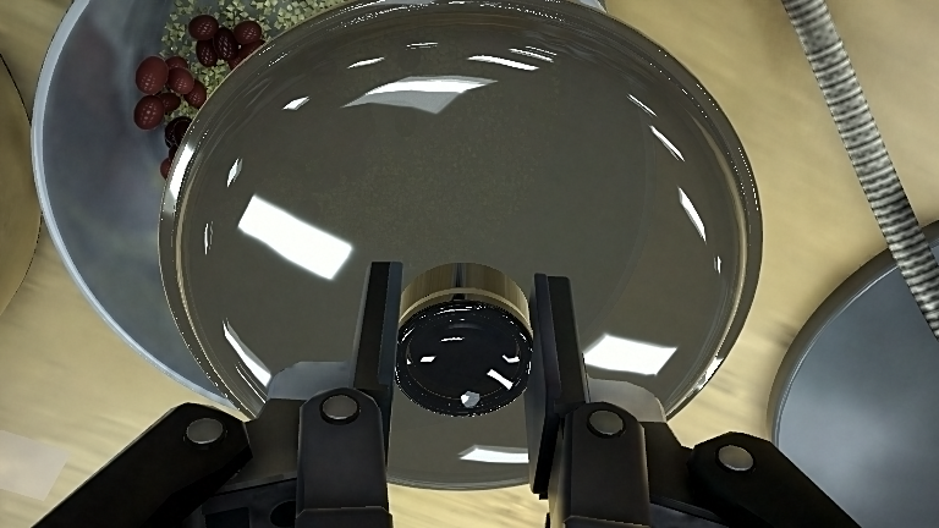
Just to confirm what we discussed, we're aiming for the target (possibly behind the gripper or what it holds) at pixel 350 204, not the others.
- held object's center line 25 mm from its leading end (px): [463, 351]
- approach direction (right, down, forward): [-0.03, -0.54, 0.84]
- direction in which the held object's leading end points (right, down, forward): [-0.01, -0.55, 0.83]
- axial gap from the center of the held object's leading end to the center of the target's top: 0.0046 m
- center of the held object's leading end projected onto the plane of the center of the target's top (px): [461, 262]
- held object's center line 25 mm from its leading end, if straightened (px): [464, 349]
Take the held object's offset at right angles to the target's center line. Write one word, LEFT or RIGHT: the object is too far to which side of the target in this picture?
RIGHT
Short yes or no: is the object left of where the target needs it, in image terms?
No
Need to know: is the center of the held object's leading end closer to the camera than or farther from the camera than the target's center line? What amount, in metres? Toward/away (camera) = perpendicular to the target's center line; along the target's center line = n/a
farther, 0.0125 m
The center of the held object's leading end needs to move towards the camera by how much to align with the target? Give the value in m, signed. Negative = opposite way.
0.0125
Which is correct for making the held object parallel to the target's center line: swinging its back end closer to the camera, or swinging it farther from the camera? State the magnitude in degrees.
closer, 1.0°
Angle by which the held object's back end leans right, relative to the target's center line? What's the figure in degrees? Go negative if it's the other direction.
-0.6
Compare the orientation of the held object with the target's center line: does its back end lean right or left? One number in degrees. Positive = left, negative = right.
0.6
